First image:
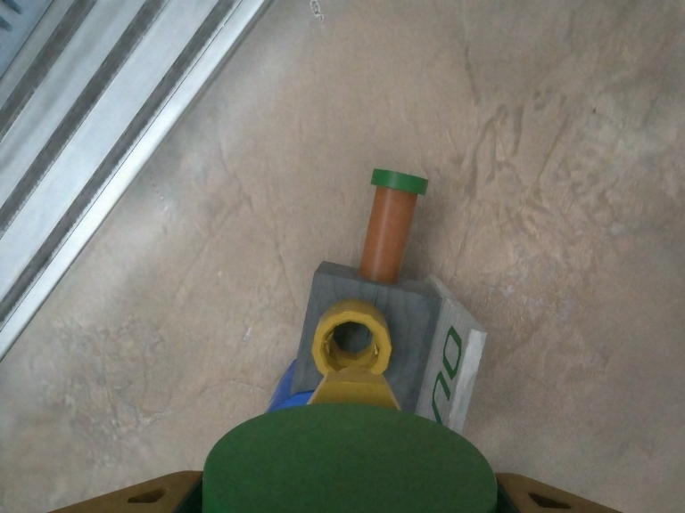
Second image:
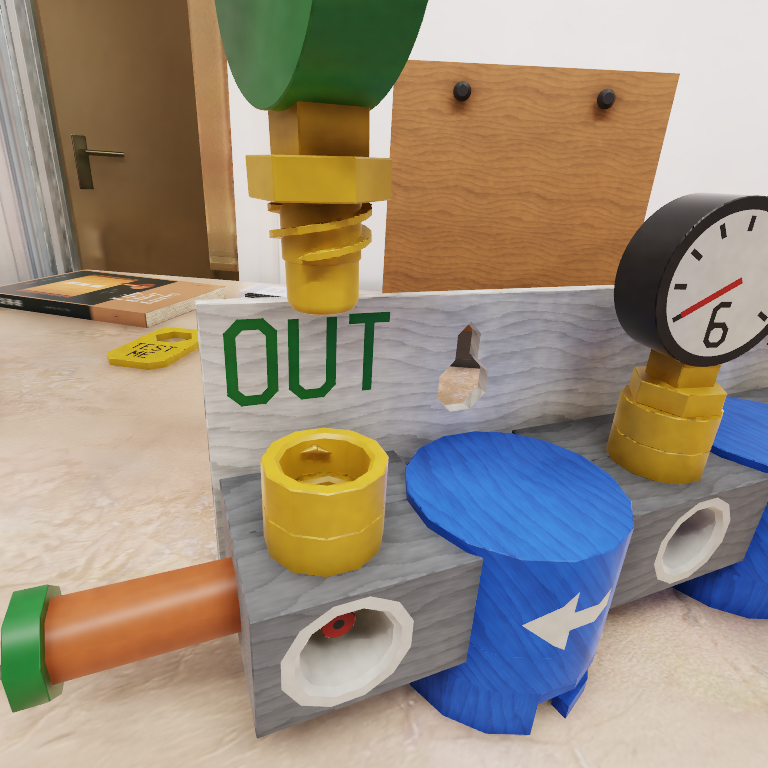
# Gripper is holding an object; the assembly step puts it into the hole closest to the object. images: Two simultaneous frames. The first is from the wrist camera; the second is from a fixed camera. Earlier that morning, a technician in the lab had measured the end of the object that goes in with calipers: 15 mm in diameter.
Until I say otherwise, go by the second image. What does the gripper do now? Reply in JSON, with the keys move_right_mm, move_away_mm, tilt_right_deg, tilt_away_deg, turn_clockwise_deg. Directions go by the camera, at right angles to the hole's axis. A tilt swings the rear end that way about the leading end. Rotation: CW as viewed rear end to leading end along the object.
{"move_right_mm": 0.8, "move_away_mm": -2.1, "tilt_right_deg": 2, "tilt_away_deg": 1, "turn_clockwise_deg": 0}
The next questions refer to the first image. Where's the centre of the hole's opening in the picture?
[351, 349]
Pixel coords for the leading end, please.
[355, 388]
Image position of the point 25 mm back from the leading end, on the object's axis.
[352, 424]
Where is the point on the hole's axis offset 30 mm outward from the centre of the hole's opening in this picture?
[348, 380]
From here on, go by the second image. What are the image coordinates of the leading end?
[323, 306]
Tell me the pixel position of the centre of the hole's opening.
[325, 457]
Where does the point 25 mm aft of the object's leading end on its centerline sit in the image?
[319, 179]
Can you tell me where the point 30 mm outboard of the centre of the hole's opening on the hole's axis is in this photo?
[327, 334]
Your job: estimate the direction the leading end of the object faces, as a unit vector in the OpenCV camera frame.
[-0.02, 0.91, 0.41]
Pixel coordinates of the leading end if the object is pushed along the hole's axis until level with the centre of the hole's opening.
[322, 452]
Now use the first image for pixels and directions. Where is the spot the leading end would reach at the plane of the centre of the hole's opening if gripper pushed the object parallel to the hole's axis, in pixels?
[357, 350]
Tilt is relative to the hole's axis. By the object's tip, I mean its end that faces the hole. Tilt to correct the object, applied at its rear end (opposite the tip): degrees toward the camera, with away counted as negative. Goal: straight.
-2°
